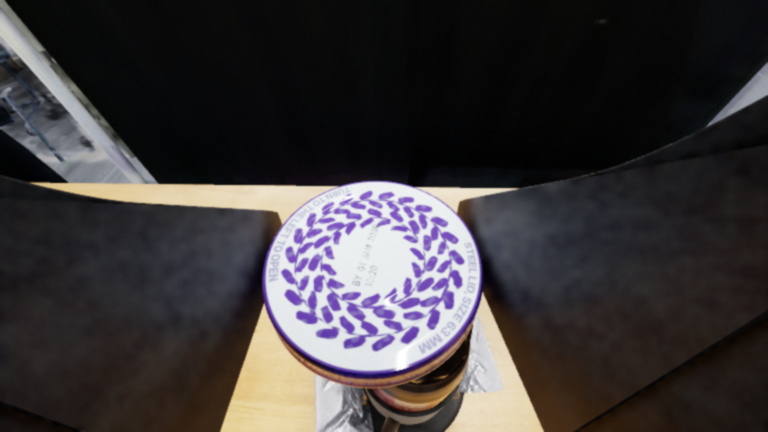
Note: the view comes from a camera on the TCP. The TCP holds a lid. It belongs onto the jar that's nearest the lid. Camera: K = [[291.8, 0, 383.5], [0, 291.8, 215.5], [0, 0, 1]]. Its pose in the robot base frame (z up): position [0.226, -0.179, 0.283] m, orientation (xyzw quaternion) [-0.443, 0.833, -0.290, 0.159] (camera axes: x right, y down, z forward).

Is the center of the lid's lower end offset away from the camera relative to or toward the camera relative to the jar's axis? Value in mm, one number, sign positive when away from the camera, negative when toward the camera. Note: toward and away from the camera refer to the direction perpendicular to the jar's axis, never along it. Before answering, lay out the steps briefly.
Bottom at x=373, y=270, jar at x=418, y=319
Gap along the axis ≈ 79.5 mm
Pushed straight on, it lands at x=379, y=341
Its miss has a component of 26.7 px toward the camera
Scale that way ≈ 1.86 px/mm
Offset = 26.7 / 1.86 = 14.4 mm
=> -14.4

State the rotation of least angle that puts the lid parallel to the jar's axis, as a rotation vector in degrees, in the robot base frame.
[0, -1, 0]

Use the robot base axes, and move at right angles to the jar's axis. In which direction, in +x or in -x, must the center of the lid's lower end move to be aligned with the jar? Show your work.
Move right ≈ 20.0 mm, along [-0.66, -0.75, 0.00]
Move away from the camera ≈ 14.4 mm, along [0.75, -0.66, 0.00]
x: 20.0 × -0.66 + 14.4 × 0.75 = -2.4 mm
=> -x

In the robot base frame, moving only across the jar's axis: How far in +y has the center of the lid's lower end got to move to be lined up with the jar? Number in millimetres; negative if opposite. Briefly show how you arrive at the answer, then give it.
Move right ≈ 20.0 mm, along [-0.66, -0.75, 0.00]
Move away from the camera ≈ 14.4 mm, along [0.75, -0.66, 0.00]
y: 20.0 × -0.75 + 14.4 × -0.66 = -24.5 mm
=> -24.5

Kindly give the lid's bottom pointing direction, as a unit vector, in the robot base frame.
[-0.01, 0.00, -1.00]

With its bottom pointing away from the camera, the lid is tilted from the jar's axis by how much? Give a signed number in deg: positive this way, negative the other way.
-1
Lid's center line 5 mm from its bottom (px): x=373, y=262
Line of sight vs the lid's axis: 29°
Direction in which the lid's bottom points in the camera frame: [0.01, 0.63, 0.77]
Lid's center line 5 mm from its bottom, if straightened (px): x=373, y=262
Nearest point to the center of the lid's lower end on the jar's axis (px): x=437, y=240
